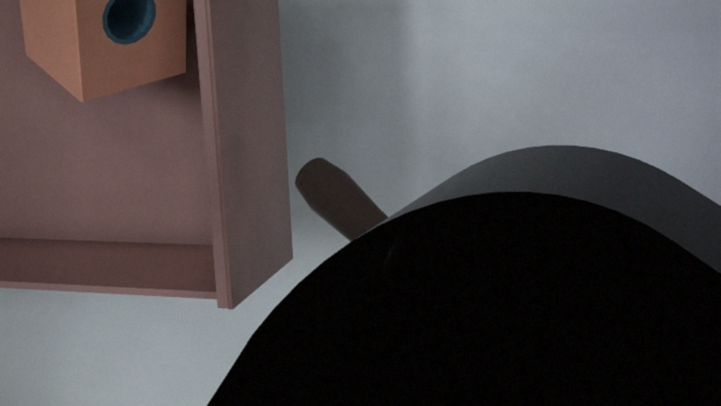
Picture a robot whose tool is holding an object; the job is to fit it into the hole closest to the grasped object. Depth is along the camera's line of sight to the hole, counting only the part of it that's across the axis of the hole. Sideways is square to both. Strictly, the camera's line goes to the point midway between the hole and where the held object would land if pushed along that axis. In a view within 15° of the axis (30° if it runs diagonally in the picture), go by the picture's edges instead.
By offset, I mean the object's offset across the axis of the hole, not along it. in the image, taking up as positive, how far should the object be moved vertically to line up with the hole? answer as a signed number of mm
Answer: +4 mm
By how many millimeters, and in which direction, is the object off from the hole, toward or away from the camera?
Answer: 9 mm away from the camera
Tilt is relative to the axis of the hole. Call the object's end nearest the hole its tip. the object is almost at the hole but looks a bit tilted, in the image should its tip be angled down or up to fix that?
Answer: its tip should be angled down.
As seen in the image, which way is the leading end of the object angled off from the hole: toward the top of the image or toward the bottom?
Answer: top
